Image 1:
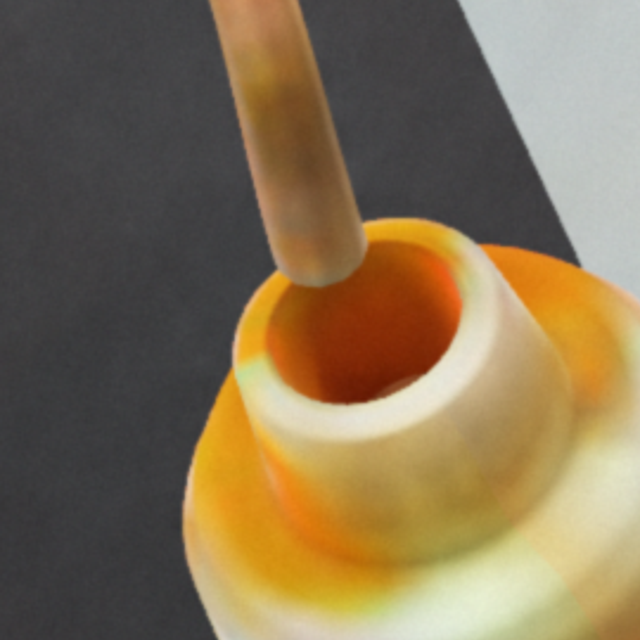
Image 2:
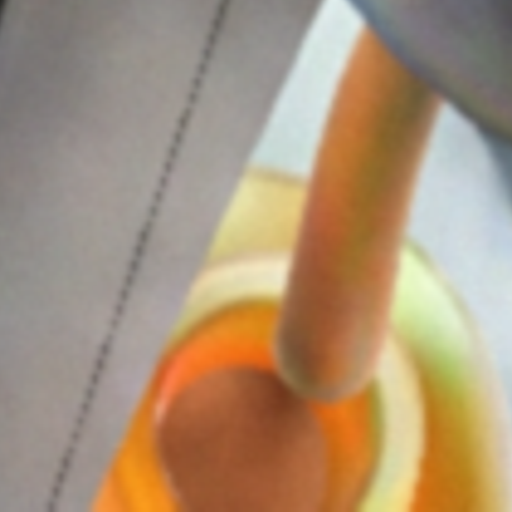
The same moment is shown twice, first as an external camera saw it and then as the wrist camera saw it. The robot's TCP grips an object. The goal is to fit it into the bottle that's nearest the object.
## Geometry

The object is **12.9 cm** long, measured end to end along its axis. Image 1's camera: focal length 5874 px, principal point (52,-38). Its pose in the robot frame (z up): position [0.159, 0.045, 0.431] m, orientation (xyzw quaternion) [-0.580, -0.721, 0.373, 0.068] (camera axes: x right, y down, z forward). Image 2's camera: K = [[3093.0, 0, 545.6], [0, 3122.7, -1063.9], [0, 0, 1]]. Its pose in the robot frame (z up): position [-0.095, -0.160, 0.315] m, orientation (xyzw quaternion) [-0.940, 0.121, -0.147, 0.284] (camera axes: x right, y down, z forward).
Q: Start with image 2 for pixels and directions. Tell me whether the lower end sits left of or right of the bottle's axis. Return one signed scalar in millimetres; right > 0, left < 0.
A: 1.7
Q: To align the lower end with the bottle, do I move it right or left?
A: Left
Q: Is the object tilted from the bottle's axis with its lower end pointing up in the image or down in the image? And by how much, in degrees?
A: 4° down
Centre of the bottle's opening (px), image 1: (364,324)
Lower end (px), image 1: (323,254)
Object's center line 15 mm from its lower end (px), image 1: (270,137)
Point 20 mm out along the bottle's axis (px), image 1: (281,162)
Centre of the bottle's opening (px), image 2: (269,420)
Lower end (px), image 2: (324,348)
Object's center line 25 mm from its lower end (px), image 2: (397,215)
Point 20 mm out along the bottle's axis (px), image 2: (315,355)
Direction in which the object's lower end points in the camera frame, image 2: [-0.22, 0.63, 0.75]
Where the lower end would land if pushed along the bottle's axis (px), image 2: (296,387)
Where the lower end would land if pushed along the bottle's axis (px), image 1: (373,350)
